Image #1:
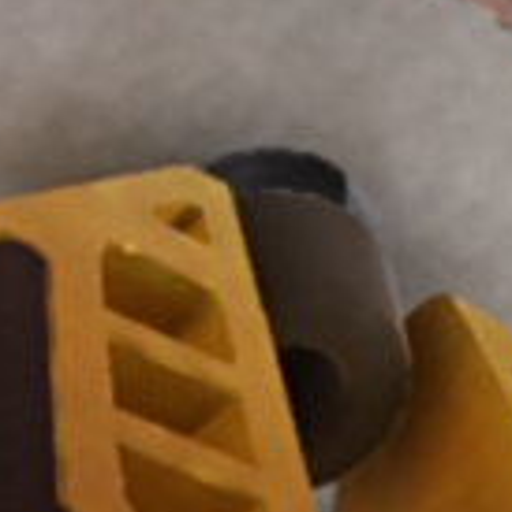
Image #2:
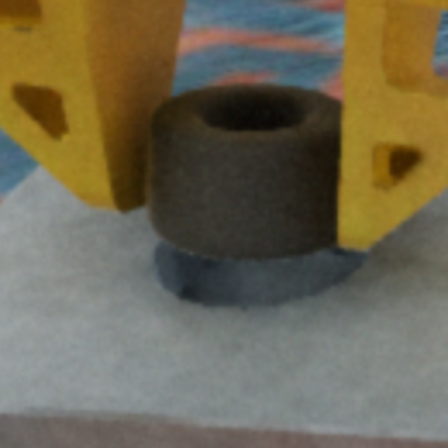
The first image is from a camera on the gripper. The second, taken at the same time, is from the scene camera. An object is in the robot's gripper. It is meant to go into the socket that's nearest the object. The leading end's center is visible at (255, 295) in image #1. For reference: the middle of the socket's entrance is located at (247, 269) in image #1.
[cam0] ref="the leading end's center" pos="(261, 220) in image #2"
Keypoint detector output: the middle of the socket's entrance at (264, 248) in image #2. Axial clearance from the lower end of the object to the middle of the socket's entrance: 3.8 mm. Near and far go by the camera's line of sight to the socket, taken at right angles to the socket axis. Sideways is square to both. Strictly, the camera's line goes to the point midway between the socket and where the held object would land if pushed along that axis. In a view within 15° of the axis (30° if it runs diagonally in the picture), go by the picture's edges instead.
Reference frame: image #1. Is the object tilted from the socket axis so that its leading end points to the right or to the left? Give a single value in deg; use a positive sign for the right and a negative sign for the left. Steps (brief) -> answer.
Leading end at (255, 295)
10 mm back along its center line: (275, 373)
If it were straight, that would be at (289, 364)
The difference has a component of 16.6 px to the left
At about 11.59 px/mm, that's 16.6 / 11.59 = 1.4 mm
Its back end leans asin(1.4 / 10) = 8° that way, so its leading end points to the right
Answer: 8
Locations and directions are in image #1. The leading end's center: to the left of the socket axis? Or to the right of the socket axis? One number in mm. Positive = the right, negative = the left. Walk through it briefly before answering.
Leading end at (255, 295), socket at (247, 269)
Gap along the axis ≈ 3.8 mm
Pushed straight in, it lands at (243, 271)
Its miss has a component of 3.6 px to the left
Scale that way ≈ 10.69 px/mm
Offset = 3.6 / 10.69 = 0.3 mm
Answer: -0.3
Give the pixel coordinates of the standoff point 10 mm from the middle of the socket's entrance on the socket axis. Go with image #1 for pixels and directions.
(279, 335)
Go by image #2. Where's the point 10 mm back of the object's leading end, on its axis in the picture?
(255, 143)
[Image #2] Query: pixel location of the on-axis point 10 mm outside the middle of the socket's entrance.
(250, 177)
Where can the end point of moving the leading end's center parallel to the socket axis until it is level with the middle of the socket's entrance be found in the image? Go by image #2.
(267, 247)
